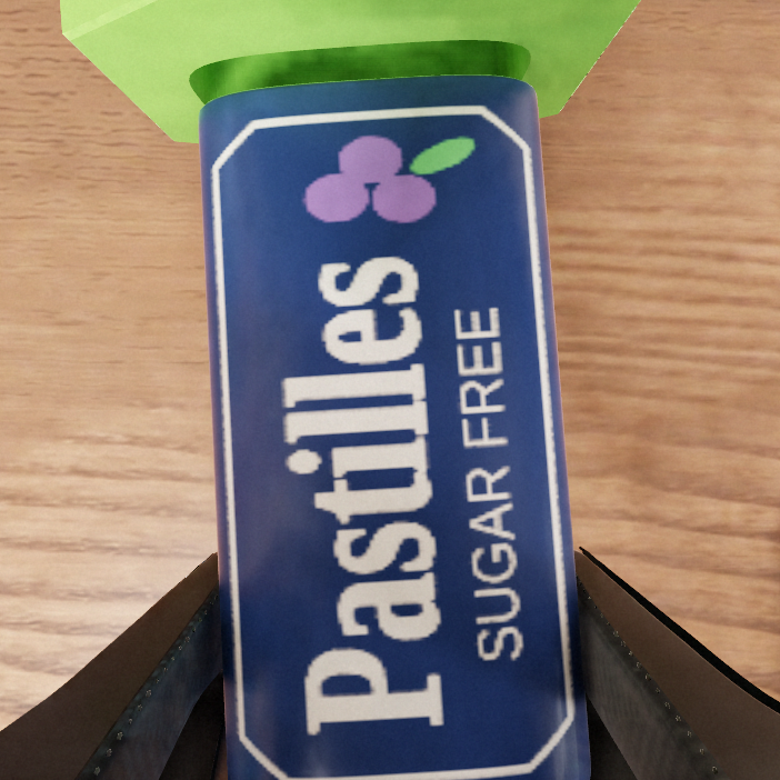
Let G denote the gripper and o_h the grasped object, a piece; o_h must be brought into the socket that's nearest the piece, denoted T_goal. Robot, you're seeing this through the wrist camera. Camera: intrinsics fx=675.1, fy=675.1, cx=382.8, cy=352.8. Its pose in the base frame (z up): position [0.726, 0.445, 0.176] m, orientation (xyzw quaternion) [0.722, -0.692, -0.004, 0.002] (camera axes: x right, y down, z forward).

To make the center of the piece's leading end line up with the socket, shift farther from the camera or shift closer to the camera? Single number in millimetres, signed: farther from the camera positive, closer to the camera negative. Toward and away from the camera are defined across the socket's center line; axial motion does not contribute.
1.6
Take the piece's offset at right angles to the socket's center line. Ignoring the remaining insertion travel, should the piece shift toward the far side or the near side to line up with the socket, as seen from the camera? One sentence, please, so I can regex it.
It should shift toward the far side.
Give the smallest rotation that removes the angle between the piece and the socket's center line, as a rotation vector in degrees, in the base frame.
[0, -4, 0]
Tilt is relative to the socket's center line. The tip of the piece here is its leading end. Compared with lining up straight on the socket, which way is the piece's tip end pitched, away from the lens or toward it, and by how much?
Away from the lens, 4°
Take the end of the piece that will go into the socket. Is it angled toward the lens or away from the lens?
Away from the lens
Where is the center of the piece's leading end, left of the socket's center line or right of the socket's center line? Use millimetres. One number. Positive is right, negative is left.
0.6
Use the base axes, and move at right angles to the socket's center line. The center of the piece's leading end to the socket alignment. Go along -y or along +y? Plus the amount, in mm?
0.6 mm +y
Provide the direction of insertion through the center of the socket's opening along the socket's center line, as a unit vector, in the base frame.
[0.99, 0.11, 0.00]
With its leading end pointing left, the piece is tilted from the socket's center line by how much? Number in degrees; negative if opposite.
0
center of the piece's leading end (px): (368, 115)
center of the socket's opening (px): (361, 84)
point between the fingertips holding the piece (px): (399, 587)
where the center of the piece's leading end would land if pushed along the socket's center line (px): (365, 79)
